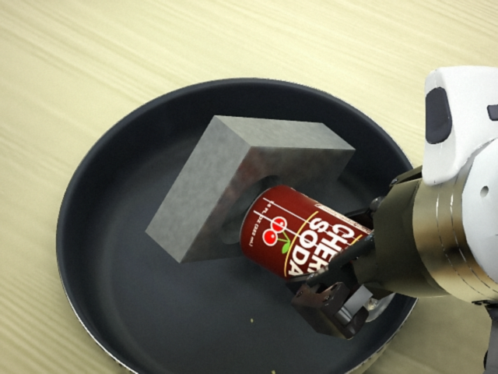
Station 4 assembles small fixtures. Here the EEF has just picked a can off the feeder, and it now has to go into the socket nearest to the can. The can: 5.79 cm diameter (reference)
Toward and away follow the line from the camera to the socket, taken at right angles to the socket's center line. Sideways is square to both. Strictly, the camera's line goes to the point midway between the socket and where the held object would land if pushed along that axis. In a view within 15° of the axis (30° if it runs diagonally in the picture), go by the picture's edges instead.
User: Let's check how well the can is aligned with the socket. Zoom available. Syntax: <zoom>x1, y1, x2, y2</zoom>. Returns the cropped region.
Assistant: <zoom>170, 130, 360, 320</zoom>
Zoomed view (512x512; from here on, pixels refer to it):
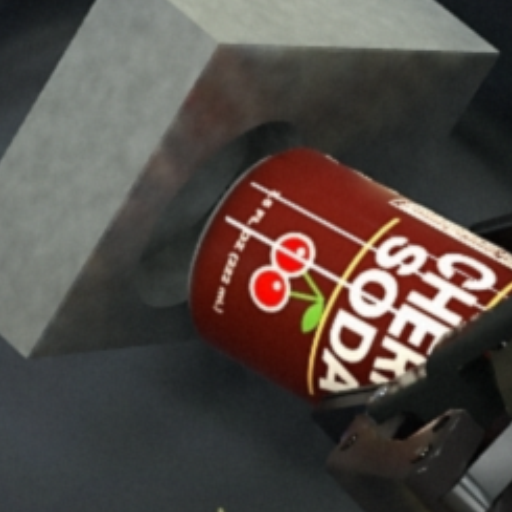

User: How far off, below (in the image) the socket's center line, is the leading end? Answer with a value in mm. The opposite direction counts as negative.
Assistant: +0.5

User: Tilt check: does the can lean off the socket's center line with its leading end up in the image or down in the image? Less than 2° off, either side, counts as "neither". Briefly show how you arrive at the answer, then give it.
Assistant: Leading end at [247, 239]
50 mm back along its center line: [400, 325]
If it were straight, that would be at [384, 358]
The difference has a component of 35.9 px up in the image
At about 3.94 px/mm, that's 35.9 / 3.94 = 9.1 mm
Its rear end leans asin(9.1 / 50) = 10° that way, so its leading end points down in the image
Final answer: down

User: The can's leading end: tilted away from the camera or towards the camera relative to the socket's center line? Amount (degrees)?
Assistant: away, 5°

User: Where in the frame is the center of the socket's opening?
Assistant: [221, 214]

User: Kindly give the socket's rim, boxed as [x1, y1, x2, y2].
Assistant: [136, 120, 303, 307]

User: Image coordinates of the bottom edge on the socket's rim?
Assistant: [145, 303]

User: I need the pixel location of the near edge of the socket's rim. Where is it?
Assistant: [184, 183]

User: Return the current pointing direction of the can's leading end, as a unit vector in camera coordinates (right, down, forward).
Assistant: [-0.77, -0.42, 0.48]

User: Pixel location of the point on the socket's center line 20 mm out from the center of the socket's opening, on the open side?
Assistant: [274, 261]

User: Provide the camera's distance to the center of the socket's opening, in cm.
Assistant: 86.6 cm

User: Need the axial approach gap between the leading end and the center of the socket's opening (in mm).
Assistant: 9.2 mm

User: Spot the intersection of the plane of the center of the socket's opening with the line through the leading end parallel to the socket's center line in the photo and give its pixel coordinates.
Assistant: [223, 218]
